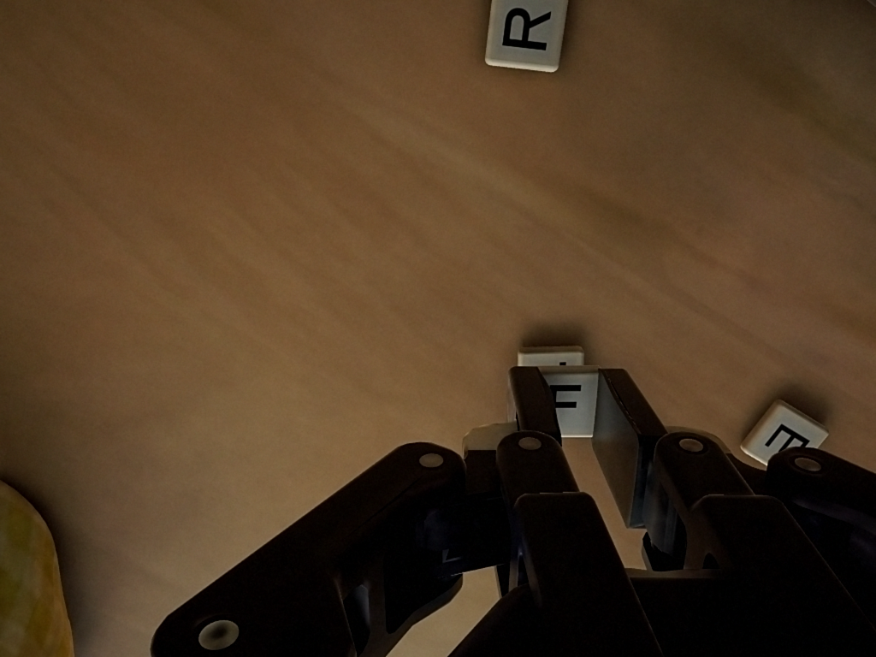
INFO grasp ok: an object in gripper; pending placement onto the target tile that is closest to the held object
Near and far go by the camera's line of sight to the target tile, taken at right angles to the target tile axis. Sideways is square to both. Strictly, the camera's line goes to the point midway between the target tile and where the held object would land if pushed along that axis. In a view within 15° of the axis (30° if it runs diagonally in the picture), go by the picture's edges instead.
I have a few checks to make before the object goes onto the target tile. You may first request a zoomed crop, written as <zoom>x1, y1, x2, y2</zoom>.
<zoom>460, 300, 640, 480</zoom>
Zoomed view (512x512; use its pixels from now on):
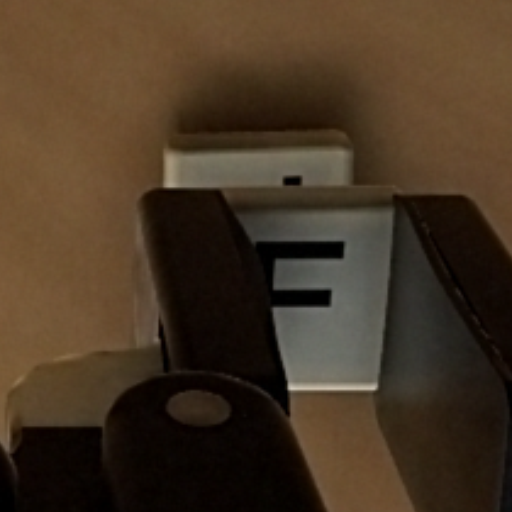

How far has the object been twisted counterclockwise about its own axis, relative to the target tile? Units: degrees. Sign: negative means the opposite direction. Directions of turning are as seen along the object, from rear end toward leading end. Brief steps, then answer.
Across its leading end, its midline runs from (184, 279) to (395, 278)
Matched to the target tile, that would run from (184, 281) to (395, 276)
So it's rolled about 1° clockwise
So: -1

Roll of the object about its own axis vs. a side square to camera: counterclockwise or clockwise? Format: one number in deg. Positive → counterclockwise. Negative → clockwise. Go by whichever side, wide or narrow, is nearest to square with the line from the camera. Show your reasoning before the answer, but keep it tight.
Across its leading end, its midline runs from (184, 279) to (395, 278)
Square to the camera, that would run from (190, 315) to (390, 241)
So it's rolled about 22° clockwise
So: -22

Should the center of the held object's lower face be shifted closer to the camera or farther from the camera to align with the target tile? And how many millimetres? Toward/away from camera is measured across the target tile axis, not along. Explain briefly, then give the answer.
Leading end at (289, 278), target tile at (260, 230)
Gap along the axis ≈ 23.4 mm
Pushed straight on, it lands at (248, 190)
Its miss has a component of 40.6 px closer to the camera
Scale that way ≈ 9.28 px/mm
Offset = 40.6 / 9.28 = 4.4 mm
So: 4.4 mm farther

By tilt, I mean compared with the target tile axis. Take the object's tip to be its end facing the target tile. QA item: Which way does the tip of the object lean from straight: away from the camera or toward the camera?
The tip leans 4° toward the camera.

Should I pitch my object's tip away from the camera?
Yes.

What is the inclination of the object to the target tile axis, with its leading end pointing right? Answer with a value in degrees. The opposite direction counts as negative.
2
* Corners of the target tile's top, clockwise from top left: (167, 143), (356, 138), (351, 314), (166, 319)
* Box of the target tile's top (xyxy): [166, 138, 356, 319]
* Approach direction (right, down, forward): [0.00, -0.28, 0.96]
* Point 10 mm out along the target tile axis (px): (277, 266)
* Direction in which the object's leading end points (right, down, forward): [0.00, -0.35, 0.94]
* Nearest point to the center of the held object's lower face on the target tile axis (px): (302, 322)
